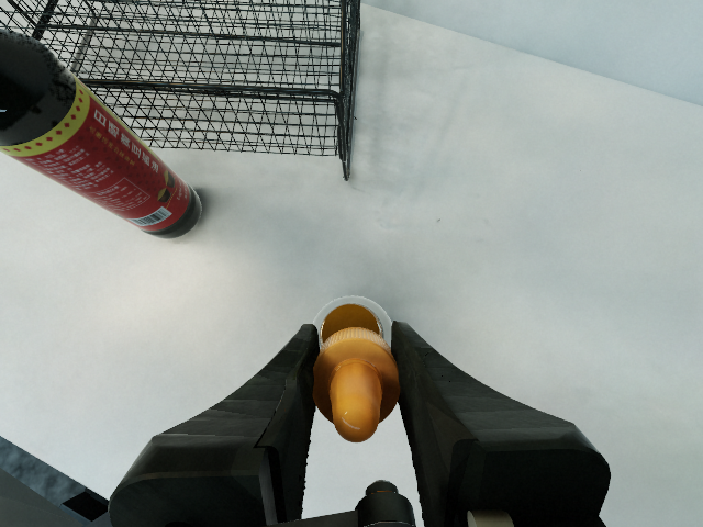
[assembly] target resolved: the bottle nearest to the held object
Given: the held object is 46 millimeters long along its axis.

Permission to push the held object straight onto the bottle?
Not yet. Swing the held object's back end 13.5 degrees up in the image, pivoting on its lower end. Move the held object 2.1 mm left and 13.4 mm up in the image. Then slide it straight on.
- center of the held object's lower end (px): (355, 366)
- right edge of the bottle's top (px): (379, 333)
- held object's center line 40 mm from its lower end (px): (356, 414)
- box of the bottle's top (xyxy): [322, 304, 379, 363]
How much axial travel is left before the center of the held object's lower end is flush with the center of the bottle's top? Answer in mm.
Can't tell exactly from nearly end-on: probably 9 to 23 mm. A side view would help.
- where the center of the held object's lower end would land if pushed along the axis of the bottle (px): (355, 365)
